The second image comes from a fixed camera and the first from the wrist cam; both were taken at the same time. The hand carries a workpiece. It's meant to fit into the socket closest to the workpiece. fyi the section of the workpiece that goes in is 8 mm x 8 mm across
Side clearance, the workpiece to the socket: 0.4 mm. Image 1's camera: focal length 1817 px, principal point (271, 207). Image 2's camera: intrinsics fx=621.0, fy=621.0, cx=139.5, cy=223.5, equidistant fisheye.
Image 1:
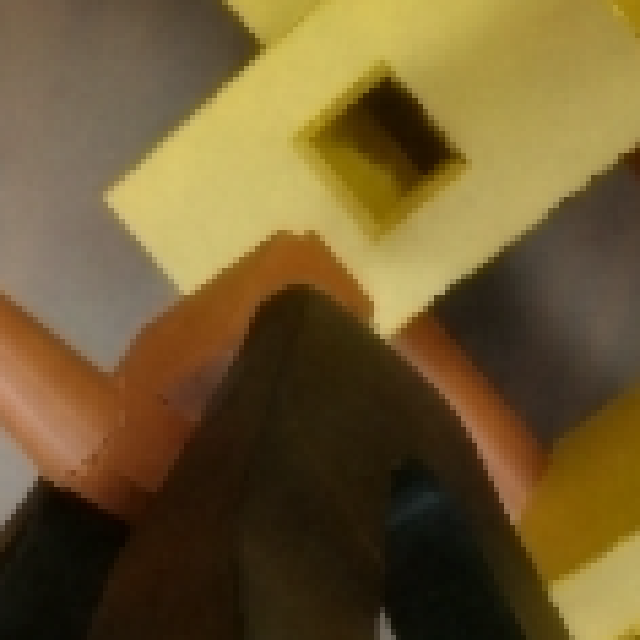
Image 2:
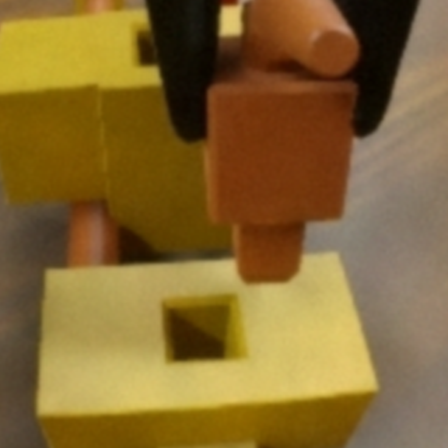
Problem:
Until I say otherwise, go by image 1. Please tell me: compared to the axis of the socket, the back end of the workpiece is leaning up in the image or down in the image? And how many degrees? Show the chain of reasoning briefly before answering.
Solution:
Leading end at (312, 278)
10 mm back along its center line: (286, 336)
If it were straight, that would be at (268, 322)
The difference has a component of 11.8 px down in the image
At about 12.89 px/mm, that's 11.8 / 12.89 = 0.9 mm
Its back end leans asin(0.9 / 10) = 5° that way, so its leading end points up in the image
=> 5° down
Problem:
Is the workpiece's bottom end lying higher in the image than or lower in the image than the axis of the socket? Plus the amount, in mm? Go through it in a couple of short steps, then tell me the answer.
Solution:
Leading end at (312, 278), socket at (378, 152)
Gap along the axis ≈ 6.4 mm
Pushed straight in, it lands at (337, 252)
Its miss has a component of 104.0 px down in the image
Scale that way ≈ 12.01 px/mm
Offset = 104.0 / 12.01 = 8.7 mm
=> 8.7 mm lower
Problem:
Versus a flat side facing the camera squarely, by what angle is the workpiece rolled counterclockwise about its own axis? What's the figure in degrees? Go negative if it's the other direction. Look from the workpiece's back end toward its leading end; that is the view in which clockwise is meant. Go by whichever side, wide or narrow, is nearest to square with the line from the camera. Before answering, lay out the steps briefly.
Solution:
Across its leading end, its midline runs from (284, 245) to (340, 311)
Square to the camera, that would run from (272, 259) to (352, 296)
So it's rolled about 28° clockwise
=> -28
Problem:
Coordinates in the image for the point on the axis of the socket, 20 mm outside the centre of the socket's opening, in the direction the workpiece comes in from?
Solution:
(294, 228)
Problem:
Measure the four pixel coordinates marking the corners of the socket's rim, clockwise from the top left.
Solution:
(296, 142), (382, 68), (461, 163), (373, 234)
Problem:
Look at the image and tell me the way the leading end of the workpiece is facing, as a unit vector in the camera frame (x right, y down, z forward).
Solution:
[0.21, -0.38, 0.90]
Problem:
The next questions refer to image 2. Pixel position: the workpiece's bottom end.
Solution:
(264, 270)
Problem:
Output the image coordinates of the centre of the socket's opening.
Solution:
(203, 327)
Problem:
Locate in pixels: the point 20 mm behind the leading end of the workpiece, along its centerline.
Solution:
(271, 137)
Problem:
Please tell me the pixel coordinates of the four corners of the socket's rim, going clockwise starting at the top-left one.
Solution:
(165, 301), (233, 297), (243, 355), (170, 360)
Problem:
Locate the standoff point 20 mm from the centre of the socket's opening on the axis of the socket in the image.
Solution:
(210, 225)
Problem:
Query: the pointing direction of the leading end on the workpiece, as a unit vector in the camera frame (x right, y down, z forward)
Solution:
[0.08, 0.79, 0.60]
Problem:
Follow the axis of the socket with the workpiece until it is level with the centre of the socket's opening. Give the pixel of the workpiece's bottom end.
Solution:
(258, 299)
